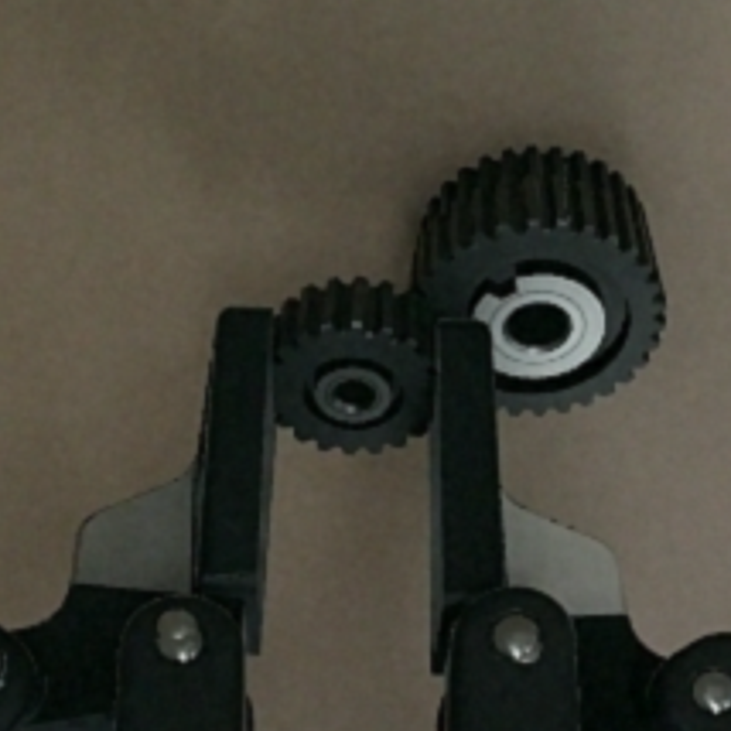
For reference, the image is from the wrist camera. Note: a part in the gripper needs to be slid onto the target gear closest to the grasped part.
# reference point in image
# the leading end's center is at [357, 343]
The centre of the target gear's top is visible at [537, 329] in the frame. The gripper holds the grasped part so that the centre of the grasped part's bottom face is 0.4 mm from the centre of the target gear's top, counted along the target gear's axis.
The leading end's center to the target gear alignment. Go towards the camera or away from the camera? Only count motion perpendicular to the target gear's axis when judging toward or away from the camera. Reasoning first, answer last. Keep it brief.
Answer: Leading end at [357, 343], target gear at [537, 329]
Gap along the axis ≈ 0.4 mm
Pushed straight on, it lands at [357, 341]
Its miss has a component of 14.4 px away from the camera
Scale that way ≈ 5.96 px/mm
Offset = 14.4 / 5.96 = 2.4 mm
Answer: Towards
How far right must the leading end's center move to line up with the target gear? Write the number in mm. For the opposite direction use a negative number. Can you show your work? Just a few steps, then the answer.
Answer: Leading end at [357, 343], target gear at [537, 329]
Gap along the axis ≈ 0.4 mm
Pushed straight on, it lands at [357, 341]
Its miss has a component of 180.2 px left
Scale that way ≈ 8.04 px/mm
Offset = 180.2 / 8.04 = 22.4 mm
Answer: 22.4
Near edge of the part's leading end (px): [354, 273]
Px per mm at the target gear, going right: 8.0
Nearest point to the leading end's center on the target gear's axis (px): [537, 330]
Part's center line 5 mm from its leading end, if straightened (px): [353, 369]
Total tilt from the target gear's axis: 2°
